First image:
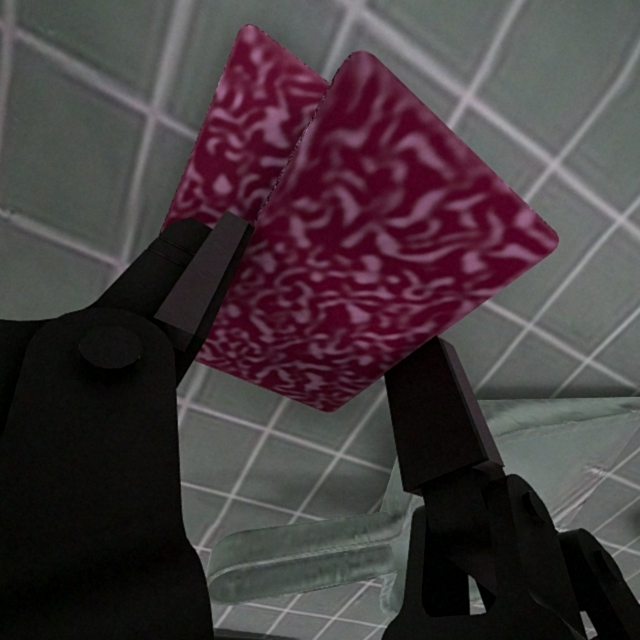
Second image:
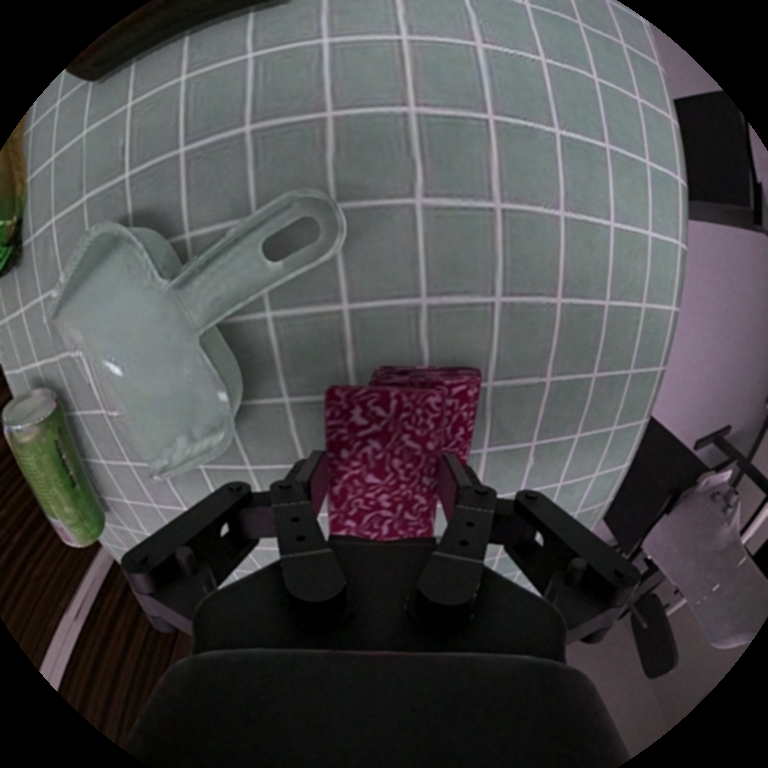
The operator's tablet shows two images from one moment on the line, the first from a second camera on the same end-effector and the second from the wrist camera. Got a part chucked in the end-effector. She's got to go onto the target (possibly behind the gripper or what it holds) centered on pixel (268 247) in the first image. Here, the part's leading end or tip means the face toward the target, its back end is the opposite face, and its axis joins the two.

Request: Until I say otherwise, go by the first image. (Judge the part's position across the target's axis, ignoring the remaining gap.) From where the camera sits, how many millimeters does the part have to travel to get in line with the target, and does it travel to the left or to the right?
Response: 19 mm, to the left
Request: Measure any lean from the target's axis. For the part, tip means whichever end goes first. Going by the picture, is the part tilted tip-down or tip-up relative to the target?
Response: tip-up
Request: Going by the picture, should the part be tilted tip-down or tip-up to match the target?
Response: tip-down
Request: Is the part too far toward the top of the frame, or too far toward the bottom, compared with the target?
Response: Too far toward the bottom
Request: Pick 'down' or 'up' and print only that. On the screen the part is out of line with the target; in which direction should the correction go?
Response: up
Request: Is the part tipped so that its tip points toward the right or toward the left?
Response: Its tip points toward the right.
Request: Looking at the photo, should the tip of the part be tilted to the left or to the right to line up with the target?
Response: To the left.
